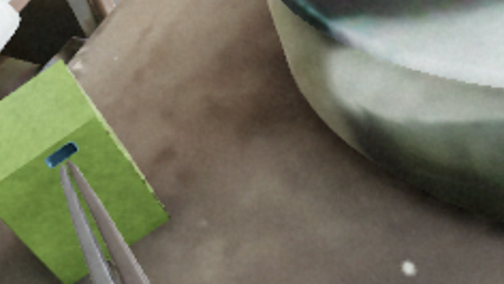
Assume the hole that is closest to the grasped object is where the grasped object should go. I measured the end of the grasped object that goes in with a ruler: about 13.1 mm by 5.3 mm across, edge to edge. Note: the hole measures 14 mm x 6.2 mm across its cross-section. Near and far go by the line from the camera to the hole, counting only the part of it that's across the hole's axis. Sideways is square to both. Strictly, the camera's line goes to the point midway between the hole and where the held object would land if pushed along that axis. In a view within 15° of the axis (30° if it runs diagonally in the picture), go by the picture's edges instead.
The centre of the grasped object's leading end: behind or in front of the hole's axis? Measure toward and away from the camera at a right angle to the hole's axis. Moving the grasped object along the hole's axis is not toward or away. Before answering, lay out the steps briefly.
Leading end at x=65, y=164, hole at x=61, y=154
Gap along the axis ≈ 9.2 mm
Pushed straight in, it lands at x=59, y=151
Its miss has a component of 3.8 px toward the viewer
Scale that way ≈ 1.83 px/mm
Offset = 3.8 / 1.83 = 2.1 mm
Final answer: in front

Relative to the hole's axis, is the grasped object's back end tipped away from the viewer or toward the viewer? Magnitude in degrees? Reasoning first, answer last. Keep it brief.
Leading end at x=65, y=164
50 mm back along its center line: x=111, y=263
If it were straight, that would be at x=108, y=256
The difference has a component of 8.0 px away from the viewer
At about 2.04 px/mm, that's 8.0 / 2.04 = 3.9 mm
Its back end leans asin(3.9 / 50) = 4° that way, so its leading end points toward the viewer
Final answer: away, 4°
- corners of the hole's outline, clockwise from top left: x=44, y=159, x=71, y=141, x=78, y=150, x=51, y=168
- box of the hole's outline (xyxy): [44, 141, 78, 168]
